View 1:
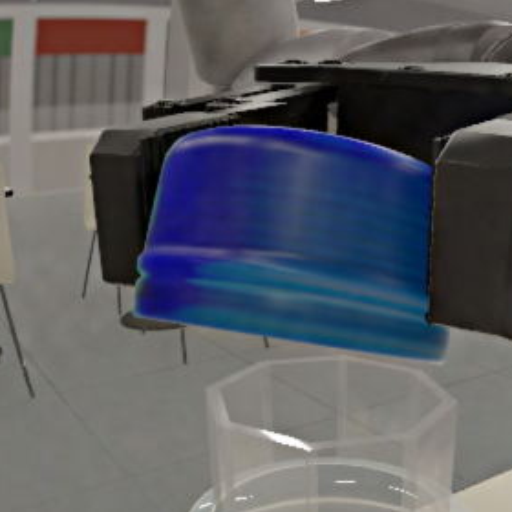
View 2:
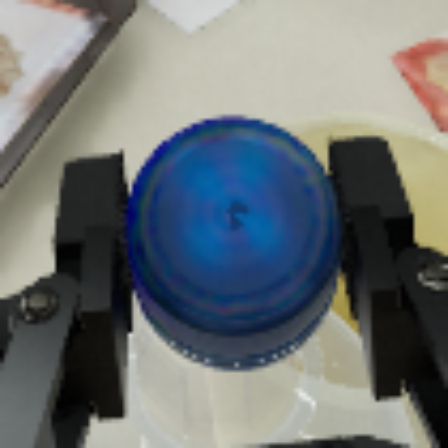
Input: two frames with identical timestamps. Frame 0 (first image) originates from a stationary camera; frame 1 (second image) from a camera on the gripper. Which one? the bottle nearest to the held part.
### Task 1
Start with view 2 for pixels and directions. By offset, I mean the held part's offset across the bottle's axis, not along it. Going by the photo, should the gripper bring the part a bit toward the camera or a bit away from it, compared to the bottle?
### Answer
A bit toward the camera, 2 mm.

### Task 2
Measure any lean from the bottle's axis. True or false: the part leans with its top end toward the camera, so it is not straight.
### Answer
True

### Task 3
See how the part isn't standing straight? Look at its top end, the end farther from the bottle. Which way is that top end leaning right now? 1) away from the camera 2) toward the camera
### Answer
2

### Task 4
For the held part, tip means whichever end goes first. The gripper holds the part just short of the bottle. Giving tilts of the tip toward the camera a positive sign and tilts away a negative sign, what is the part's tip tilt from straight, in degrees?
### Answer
-19°

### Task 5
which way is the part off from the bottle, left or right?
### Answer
right

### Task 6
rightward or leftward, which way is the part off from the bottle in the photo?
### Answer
rightward
